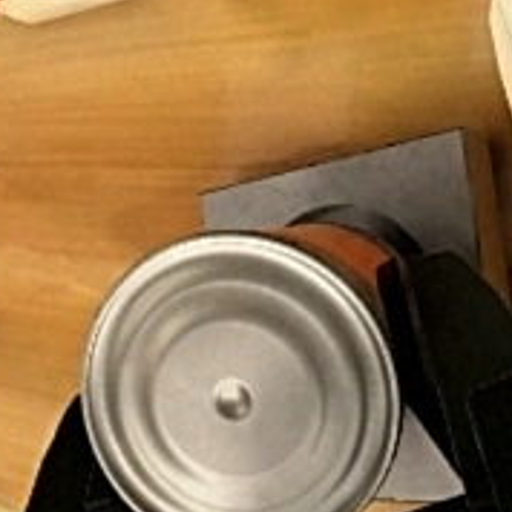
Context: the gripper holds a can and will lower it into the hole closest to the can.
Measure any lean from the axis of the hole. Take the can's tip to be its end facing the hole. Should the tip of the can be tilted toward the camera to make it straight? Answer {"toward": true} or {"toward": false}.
{"toward": true}
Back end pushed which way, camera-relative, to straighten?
Away from the camera.
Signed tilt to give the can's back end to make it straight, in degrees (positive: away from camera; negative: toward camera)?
+16°
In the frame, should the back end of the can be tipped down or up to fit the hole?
up
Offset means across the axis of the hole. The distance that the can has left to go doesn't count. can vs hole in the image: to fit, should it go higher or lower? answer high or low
high
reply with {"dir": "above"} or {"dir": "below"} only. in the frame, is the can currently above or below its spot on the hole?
{"dir": "below"}
